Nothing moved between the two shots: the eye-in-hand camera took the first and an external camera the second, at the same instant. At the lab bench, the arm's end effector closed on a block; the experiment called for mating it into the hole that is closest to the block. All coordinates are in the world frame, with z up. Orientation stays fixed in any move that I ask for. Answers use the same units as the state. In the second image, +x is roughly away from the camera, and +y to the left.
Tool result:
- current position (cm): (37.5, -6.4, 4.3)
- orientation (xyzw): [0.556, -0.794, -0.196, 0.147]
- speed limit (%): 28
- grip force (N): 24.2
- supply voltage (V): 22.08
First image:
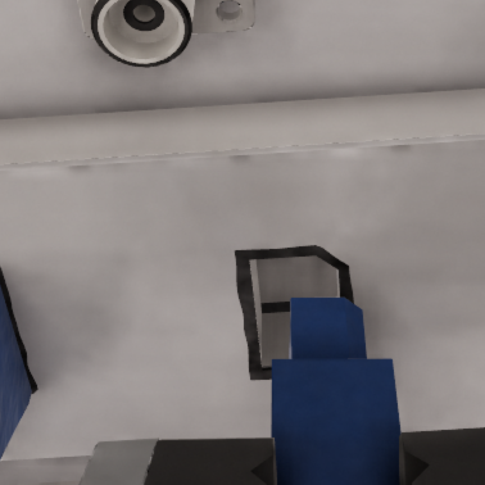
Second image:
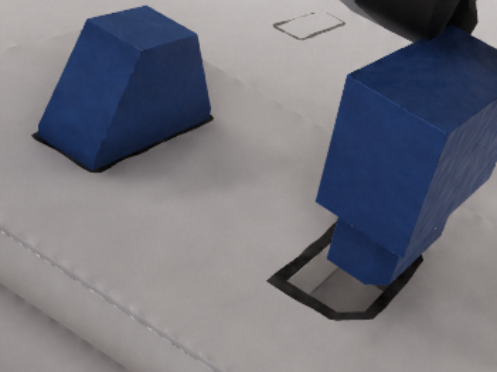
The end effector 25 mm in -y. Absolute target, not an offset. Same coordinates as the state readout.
(37.5, -8.9, 4.3)
